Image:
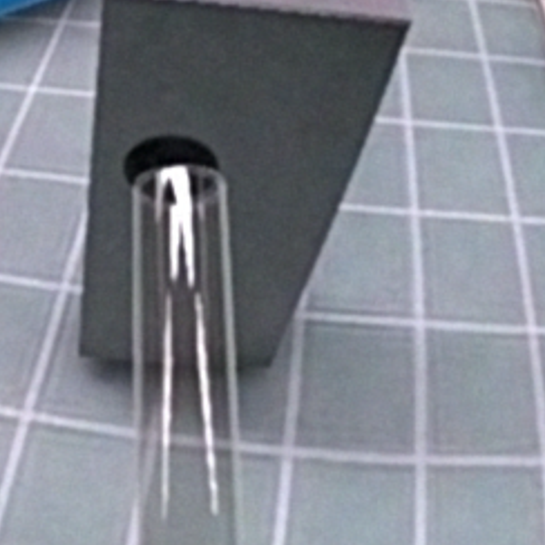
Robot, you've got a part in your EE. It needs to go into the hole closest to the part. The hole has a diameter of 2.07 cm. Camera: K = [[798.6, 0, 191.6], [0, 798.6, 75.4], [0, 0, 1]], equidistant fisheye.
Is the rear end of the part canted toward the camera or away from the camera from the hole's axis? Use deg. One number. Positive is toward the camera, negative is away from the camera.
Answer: -15.8
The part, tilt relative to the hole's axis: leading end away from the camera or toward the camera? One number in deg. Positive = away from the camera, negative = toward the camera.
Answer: -15.8
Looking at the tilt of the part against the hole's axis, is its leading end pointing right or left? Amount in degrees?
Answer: Left, 1.2 degrees
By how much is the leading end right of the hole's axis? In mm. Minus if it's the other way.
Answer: 2
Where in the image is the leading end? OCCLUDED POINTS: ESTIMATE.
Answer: (179, 186)
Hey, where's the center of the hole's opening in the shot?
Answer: (170, 169)
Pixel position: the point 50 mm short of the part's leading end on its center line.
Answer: (186, 423)
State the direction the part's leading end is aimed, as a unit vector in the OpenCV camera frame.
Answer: [-0.03, -0.83, 0.56]
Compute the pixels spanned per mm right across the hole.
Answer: 4.7
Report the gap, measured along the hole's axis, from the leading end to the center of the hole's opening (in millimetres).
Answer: 5 mm
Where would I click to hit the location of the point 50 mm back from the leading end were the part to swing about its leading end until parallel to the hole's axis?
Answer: (181, 400)
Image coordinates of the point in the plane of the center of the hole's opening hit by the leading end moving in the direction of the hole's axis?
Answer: (179, 169)
